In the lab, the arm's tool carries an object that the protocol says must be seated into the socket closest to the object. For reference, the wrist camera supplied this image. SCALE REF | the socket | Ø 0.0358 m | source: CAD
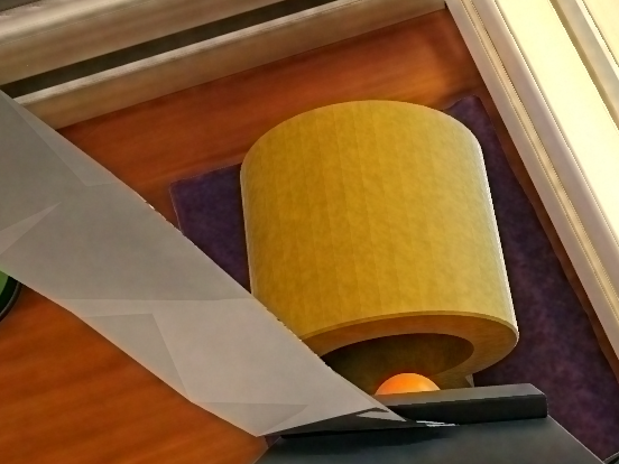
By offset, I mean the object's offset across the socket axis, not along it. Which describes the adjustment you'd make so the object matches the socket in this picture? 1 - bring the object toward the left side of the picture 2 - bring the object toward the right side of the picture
1
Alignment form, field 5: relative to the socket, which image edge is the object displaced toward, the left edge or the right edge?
Right edge
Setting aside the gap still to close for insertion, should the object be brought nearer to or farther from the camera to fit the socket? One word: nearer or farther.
farther
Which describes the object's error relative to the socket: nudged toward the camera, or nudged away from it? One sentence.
It's nudged toward the camera.
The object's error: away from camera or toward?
Toward the camera.
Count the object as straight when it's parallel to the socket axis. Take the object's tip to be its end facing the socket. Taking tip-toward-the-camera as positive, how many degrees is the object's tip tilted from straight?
9 degrees
